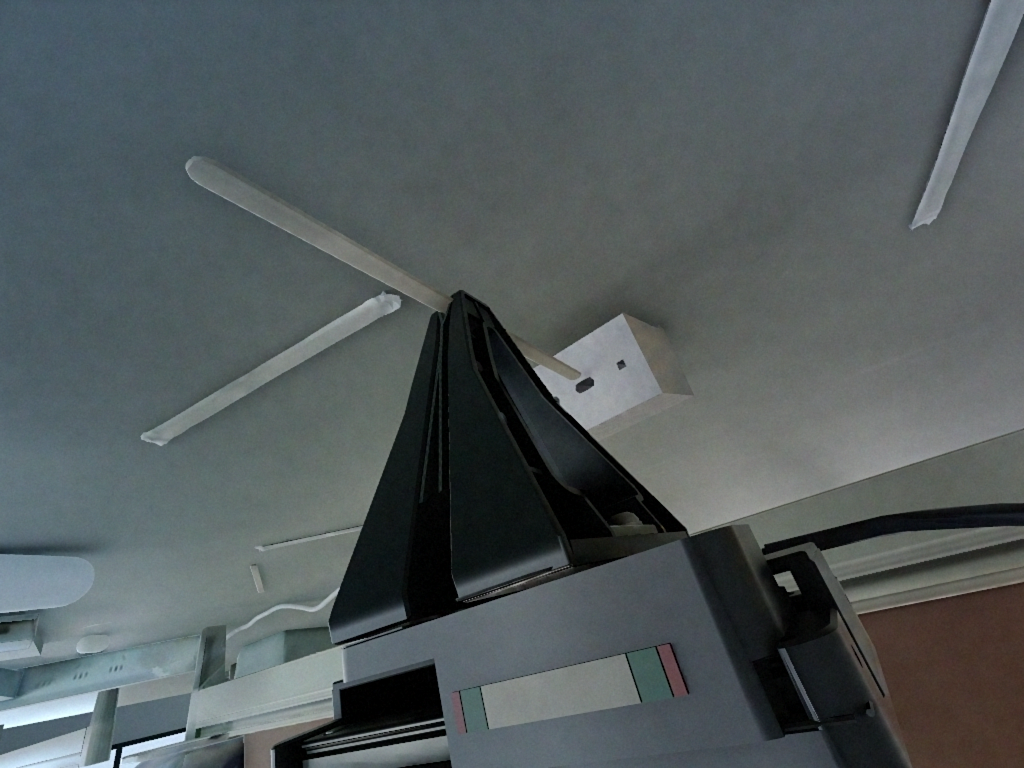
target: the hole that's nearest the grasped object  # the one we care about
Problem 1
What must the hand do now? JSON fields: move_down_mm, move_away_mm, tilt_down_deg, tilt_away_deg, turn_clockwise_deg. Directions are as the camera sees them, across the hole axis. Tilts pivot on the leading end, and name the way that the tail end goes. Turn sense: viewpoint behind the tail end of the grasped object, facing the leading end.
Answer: {"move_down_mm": 2.8, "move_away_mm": -1.6, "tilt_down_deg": 11, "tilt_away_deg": -1, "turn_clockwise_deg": 0}

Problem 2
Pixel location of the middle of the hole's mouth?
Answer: [584, 385]

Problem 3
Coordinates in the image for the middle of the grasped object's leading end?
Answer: [577, 377]

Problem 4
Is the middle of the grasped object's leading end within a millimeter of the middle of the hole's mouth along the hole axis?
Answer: no

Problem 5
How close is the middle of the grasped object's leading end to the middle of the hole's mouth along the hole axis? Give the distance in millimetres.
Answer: 3.8 mm

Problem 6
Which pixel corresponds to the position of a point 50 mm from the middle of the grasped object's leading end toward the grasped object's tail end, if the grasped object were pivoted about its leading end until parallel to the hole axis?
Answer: [505, 369]

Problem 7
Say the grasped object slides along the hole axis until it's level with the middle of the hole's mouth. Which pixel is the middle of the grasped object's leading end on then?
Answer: [581, 378]

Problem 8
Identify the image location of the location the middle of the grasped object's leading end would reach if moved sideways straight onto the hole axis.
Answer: [580, 384]
